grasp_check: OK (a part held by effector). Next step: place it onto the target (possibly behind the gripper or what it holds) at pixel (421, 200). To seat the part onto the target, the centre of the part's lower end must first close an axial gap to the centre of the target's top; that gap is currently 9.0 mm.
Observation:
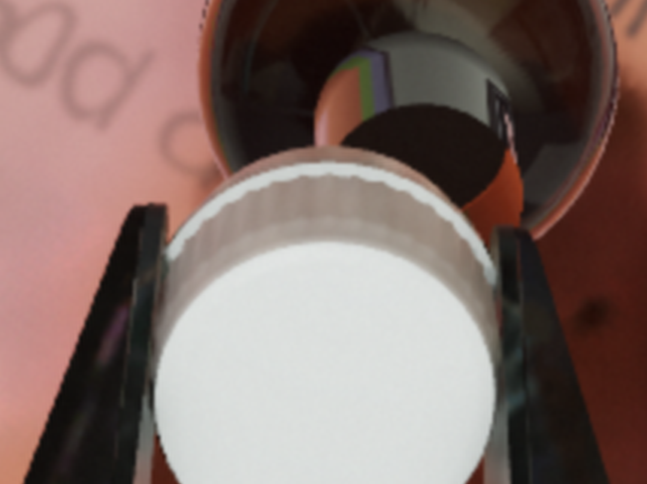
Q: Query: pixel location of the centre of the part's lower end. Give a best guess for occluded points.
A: (326, 294)
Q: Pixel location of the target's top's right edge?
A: (524, 195)
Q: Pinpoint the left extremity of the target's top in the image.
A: (318, 205)
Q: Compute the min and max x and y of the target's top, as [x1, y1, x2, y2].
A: [319, 103, 522, 295]
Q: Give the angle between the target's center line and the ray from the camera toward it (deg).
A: 21°
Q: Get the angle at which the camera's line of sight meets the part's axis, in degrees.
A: 24°
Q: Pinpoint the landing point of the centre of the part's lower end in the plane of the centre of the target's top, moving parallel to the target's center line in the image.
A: (327, 242)
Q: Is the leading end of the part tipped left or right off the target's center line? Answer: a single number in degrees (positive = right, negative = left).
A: 0
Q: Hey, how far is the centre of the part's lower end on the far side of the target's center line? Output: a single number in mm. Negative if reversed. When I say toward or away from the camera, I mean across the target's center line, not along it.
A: 3
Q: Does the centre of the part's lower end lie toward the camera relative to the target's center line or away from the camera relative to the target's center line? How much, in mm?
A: away, 3 mm
